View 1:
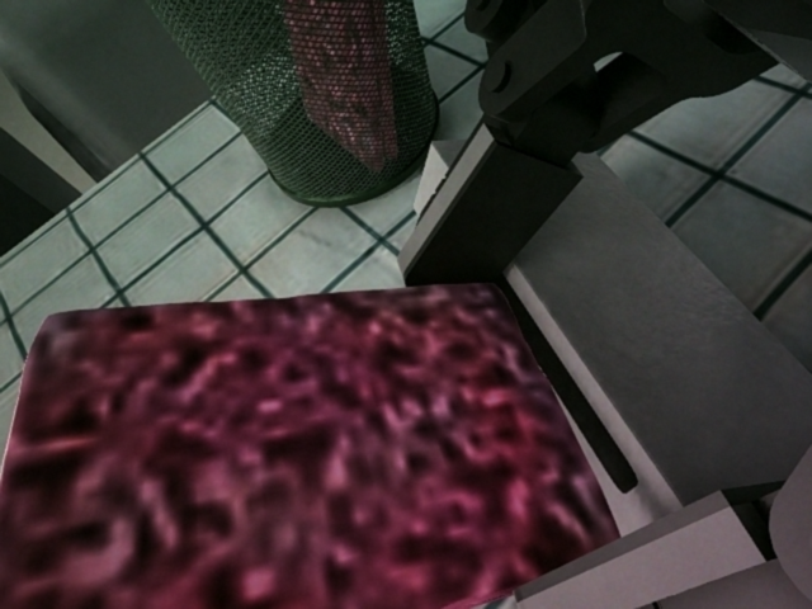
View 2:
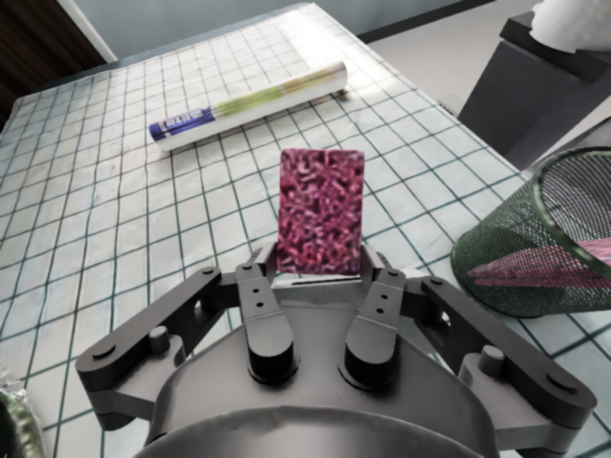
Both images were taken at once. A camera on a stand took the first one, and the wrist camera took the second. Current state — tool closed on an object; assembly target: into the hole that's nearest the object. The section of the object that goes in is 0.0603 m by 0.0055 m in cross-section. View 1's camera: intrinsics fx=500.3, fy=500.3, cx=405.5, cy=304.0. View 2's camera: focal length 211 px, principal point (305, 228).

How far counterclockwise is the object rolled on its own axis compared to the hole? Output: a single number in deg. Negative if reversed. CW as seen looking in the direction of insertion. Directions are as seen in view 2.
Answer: 1.1
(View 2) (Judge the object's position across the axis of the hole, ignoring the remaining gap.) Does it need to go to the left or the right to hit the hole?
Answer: right
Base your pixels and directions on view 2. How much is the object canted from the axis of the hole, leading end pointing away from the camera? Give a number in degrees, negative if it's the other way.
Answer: -1.5
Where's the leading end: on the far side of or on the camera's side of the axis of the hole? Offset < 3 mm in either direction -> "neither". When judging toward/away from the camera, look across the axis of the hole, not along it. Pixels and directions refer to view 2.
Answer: neither
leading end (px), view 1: (551, 395)
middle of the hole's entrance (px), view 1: (543, 353)
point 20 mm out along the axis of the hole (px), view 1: (463, 374)
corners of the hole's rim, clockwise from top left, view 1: (482, 242), (642, 483), (622, 496), (473, 262)
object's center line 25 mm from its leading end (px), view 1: (433, 415)
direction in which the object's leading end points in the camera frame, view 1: [0.95, -0.09, 0.31]
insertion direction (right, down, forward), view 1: [0.90, -0.17, 0.40]
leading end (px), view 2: (318, 274)
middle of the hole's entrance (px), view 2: (332, 280)
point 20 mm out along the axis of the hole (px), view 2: (330, 253)
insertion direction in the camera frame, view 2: [0.10, 0.99, 0.02]
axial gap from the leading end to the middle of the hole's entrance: 5.7 mm
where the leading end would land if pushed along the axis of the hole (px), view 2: (319, 282)
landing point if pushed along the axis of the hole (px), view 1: (573, 388)
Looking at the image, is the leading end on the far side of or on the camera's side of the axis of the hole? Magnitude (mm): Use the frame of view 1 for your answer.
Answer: 5.7 mm to the camera's side
